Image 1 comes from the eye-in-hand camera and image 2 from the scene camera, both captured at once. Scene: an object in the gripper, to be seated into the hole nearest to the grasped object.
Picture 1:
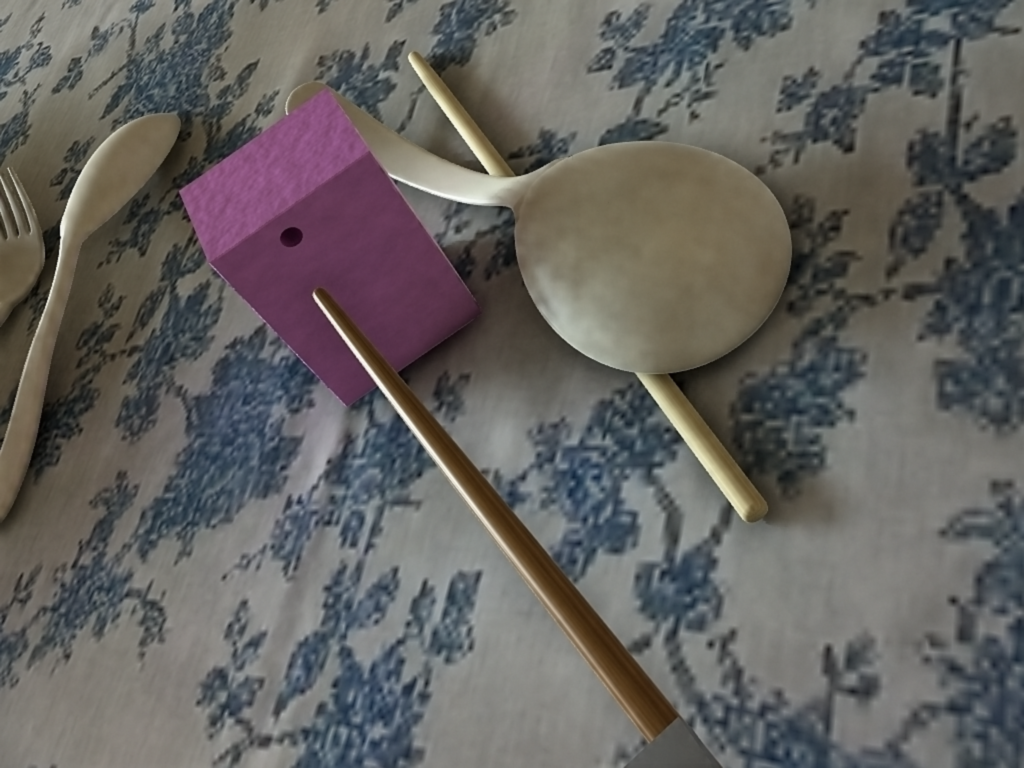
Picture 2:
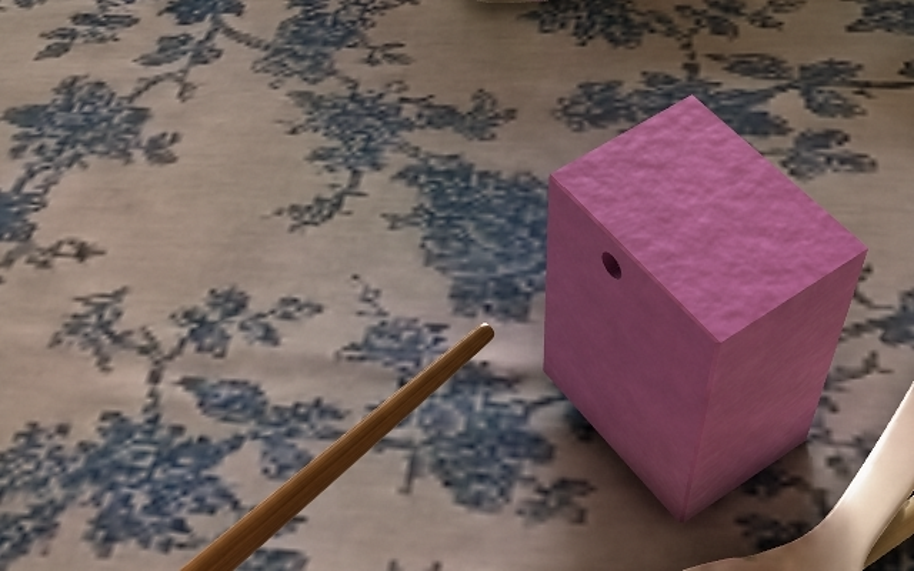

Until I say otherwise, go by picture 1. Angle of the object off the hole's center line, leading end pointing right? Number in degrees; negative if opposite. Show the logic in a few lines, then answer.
Leading end at (317, 291)
50 mm back along its center line: (442, 448)
If it were straight, that would be at (400, 453)
The difference has a component of 39.3 px right
At about 5.68 px/mm, that's 39.3 / 5.68 = 6.9 mm
Its tail end leans asin(6.9 / 50) = 8° that way, so its leading end points left
Final answer: -8
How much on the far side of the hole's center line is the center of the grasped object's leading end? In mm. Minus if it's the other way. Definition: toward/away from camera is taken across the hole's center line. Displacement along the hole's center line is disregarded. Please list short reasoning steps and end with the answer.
Picture 1: leading end at (317, 291), hole at (291, 237)
Picture 2: leading end at (490, 328), hole at (611, 265)
Let g be the gap along the axis, d the offset away from picture 1's camera, and s the offset to the right in picture 1
s ≈ -0.3 mm
In picture 1 it looks 12.1 mm out along the axis: 0.59 g + 0.81 d = 12.1
In picture 2 it looks 21.4 mm out along the axis: 0.91 g + 0.4 d - 0.14 s = 21.4
Solving: g = 24.9 mm, d = -3.2 mm
Final answer: -3.2
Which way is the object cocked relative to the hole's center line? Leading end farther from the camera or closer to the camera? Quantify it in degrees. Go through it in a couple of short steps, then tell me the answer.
Leading end at (317, 291)
50 mm back along its center line: (442, 448)
If it were straight, that would be at (400, 453)
The difference has a component of 18.4 px farther from the camera
At about 3.77 px/mm, that's 18.4 / 3.77 = 4.9 mm
Its tail end leans asin(4.9 / 50) = 6° that way, so its leading end points closer to the camera
Final answer: 6 deg closer
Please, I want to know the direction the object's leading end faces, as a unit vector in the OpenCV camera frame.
[-0.54, -0.61, 0.58]
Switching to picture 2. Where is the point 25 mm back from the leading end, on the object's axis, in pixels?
(370, 431)
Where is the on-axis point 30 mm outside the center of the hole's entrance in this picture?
(462, 354)
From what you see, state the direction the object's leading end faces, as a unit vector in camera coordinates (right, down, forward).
[0.74, -0.61, 0.28]
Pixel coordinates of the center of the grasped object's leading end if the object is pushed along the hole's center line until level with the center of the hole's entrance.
(613, 255)
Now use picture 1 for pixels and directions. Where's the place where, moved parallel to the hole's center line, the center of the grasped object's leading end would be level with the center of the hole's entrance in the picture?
(284, 227)
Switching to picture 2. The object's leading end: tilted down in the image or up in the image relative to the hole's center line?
Up
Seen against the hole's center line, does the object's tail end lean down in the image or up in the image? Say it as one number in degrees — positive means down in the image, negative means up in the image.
9
